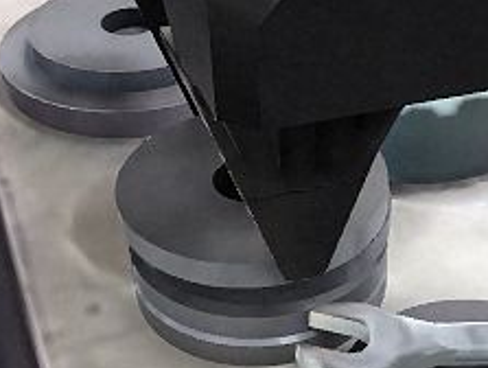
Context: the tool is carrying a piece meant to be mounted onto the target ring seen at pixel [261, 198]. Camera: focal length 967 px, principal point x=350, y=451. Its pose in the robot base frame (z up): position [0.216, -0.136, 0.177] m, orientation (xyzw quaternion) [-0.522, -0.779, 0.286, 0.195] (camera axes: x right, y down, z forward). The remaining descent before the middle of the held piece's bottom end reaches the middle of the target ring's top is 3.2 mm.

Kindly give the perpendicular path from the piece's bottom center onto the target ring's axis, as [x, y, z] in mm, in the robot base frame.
[-6.2, -1.2, 0.0]
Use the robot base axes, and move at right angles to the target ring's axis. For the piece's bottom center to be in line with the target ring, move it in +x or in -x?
-x
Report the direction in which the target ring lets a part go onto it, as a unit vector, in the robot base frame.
[0.00, 0.00, -1.00]
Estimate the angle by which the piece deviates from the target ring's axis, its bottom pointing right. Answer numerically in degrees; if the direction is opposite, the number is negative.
1
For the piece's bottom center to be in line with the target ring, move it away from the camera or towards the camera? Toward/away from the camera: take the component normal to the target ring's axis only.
away
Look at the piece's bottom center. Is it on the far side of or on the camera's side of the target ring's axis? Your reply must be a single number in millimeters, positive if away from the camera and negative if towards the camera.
-6.0
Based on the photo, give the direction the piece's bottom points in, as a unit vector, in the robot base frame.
[0.00, 0.02, -1.00]
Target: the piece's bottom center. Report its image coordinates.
x=254, y=201
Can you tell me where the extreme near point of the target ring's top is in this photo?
x=268, y=283
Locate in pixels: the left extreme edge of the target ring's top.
x=128, y=206
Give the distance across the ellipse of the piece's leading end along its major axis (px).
268 px
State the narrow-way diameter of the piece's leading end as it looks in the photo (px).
156 px
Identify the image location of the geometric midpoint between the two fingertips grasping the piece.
x=250, y=190
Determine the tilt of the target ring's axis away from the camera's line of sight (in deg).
55°
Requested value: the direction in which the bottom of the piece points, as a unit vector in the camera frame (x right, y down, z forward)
[0.01, 0.65, 0.76]
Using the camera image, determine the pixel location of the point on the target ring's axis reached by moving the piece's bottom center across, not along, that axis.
x=260, y=188
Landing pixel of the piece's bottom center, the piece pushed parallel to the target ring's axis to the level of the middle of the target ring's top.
x=255, y=211
